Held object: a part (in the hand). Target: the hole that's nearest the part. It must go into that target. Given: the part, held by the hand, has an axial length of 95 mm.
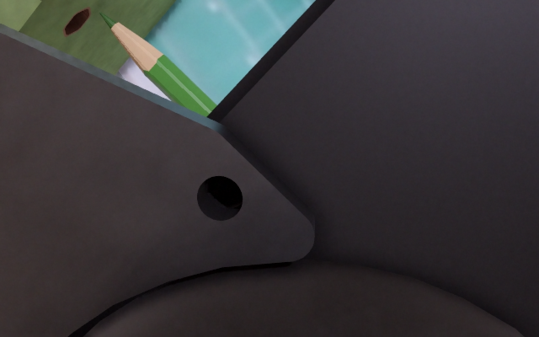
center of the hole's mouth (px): (77, 22)
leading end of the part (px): (100, 12)
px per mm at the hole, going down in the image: 3.8
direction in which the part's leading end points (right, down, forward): [-0.72, -0.69, -0.08]
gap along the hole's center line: 0.2 cm
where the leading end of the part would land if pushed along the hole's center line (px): (94, 7)

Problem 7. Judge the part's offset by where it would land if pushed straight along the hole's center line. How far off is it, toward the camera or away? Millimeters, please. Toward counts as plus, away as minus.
-2 mm

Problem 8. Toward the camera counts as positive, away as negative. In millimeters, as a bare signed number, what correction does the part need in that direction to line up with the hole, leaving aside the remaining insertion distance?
2

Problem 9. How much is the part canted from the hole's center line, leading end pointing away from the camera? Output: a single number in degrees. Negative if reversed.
+1
